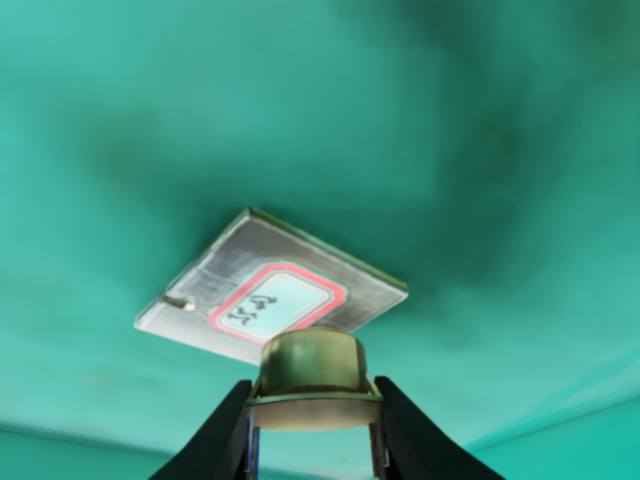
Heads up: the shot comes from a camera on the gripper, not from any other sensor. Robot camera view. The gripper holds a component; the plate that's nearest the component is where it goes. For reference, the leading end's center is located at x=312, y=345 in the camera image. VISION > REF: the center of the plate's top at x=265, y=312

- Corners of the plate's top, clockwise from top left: x=238, y=210, x=412, y=294, x=282, y=375, x=131, y=329
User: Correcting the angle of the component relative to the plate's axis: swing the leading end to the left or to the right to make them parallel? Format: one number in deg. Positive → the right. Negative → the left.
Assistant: +1.2
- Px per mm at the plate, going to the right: 3.7
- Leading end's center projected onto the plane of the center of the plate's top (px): x=312, y=310
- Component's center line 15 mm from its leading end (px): x=314, y=405
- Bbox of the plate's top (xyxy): [131, 210, 412, 375]
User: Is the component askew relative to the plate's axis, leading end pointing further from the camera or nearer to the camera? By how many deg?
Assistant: 5.2° nearer
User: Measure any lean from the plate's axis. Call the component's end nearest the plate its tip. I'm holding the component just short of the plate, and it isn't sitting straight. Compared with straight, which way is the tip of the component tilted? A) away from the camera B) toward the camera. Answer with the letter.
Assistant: B
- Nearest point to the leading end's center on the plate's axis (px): x=263, y=347
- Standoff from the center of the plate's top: 10.3 mm
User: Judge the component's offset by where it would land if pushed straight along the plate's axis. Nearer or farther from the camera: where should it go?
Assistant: farther
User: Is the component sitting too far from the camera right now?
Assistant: No
